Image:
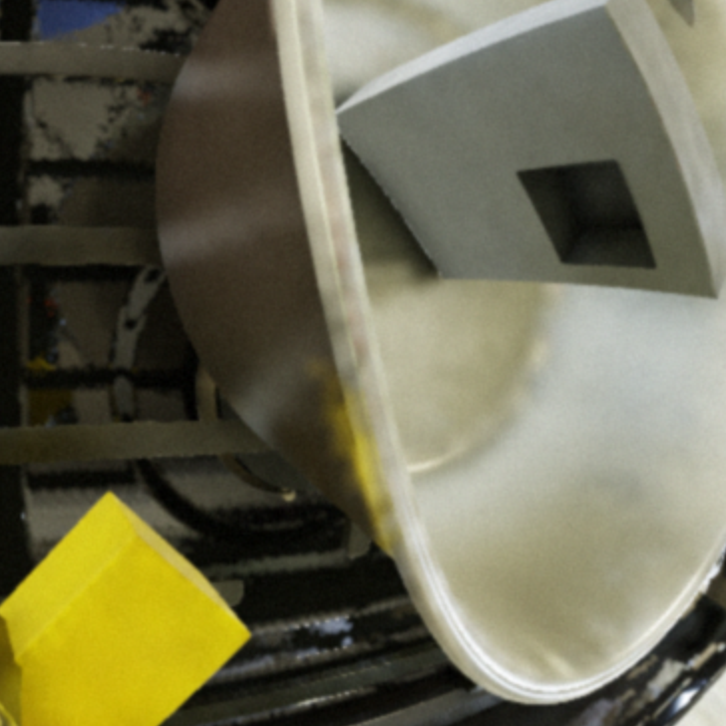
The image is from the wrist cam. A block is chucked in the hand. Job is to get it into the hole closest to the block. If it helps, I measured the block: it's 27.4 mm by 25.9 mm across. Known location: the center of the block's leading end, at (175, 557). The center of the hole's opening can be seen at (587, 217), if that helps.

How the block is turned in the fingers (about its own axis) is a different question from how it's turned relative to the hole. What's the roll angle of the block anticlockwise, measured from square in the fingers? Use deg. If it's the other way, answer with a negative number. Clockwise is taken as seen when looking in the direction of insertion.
-4.2

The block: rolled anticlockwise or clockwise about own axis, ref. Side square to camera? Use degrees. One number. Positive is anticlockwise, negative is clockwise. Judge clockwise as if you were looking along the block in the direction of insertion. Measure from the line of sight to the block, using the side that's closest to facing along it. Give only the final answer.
-25.5

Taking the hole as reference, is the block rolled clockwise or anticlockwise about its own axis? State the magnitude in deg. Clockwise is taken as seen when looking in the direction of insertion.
anticlockwise, 4.2°

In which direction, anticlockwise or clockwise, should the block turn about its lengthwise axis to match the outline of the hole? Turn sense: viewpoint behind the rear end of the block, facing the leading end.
clockwise

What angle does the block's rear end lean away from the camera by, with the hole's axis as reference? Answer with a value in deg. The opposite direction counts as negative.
-3.1

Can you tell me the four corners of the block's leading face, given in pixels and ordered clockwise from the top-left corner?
(108, 489), (201, 572), (253, 636), (138, 535)

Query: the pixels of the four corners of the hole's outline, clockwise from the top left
(514, 171), (616, 158), (657, 269), (561, 264)

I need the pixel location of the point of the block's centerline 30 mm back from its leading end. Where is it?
(57, 677)

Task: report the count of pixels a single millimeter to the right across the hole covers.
4.6

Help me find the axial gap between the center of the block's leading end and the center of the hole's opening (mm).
112 mm

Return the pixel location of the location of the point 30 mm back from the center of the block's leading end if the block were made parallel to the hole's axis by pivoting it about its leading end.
(59, 674)

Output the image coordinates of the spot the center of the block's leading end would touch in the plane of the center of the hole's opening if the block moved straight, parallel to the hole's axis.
(523, 159)
